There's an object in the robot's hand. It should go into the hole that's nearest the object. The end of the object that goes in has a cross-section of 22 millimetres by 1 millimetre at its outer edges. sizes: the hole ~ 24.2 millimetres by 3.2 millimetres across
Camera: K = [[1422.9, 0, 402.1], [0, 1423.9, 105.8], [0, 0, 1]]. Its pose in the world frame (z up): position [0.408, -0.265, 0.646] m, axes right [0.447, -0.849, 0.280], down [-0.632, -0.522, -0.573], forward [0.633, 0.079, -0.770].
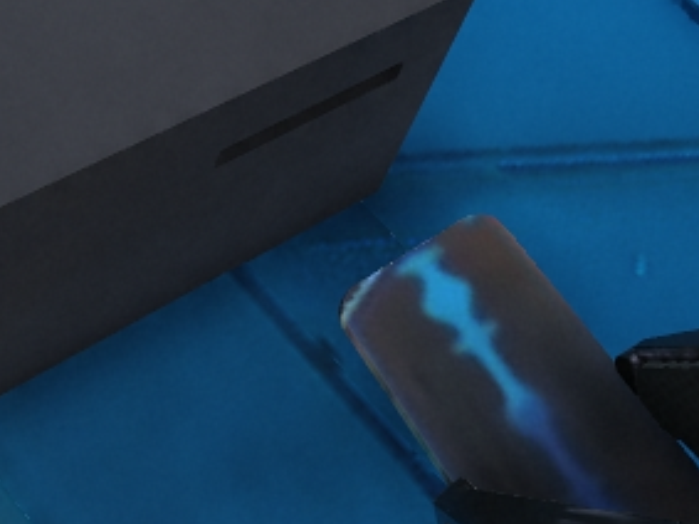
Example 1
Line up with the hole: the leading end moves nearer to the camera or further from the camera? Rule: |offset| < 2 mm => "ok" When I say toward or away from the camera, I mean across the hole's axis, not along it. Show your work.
Leading end at [410, 250], hole at [313, 112]
Gap along the axis ≈ 18.8 mm
Pushed straight in, it lands at [294, 105]
Its miss has a component of 17.1 px nearer to the camera
Scale that way ≈ 3.57 px/mm
Offset = 17.1 / 3.57 = 4.8 mm
Answer: further

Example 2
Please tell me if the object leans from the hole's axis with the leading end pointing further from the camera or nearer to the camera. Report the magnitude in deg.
5° nearer

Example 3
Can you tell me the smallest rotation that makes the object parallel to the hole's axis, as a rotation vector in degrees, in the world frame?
[-5, 2, 0]

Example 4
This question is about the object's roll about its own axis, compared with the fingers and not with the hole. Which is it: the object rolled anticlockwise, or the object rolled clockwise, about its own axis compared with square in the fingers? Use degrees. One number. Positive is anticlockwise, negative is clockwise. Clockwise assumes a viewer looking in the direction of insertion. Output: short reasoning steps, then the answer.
Across its leading end, its midline runs from [330, 296] to [483, 206]
Square in the fingers, that would run from [330, 297] to [483, 206]
So it's rolled about 0°
Answer: 0

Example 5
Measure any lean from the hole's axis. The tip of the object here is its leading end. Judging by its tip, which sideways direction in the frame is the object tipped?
Right

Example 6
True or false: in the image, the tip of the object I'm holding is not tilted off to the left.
True

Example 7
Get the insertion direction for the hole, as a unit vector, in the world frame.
[0.39, 0.92, 0.00]

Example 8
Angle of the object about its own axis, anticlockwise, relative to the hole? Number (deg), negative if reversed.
1

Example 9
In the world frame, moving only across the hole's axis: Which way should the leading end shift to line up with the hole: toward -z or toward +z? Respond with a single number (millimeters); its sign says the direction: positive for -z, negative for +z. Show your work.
Move to the right ≈ 1.0 mm, along [0.78, -0.33, 0.53]
Move further from the camera ≈ 4.8 mm, along [0.49, -0.21, -0.85]
z: 1.0 × 0.53 + 4.8 × -0.85 = -3.6 mm
Answer: 3.6
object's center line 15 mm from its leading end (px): [504, 381]
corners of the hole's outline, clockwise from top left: [219, 151], [405, 60], [396, 78], [213, 169]
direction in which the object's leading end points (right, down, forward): [-0.58, -0.78, 0.24]
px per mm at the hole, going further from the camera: 3.5
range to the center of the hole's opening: 14.6 cm
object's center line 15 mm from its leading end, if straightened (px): [510, 374]
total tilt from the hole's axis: 6°
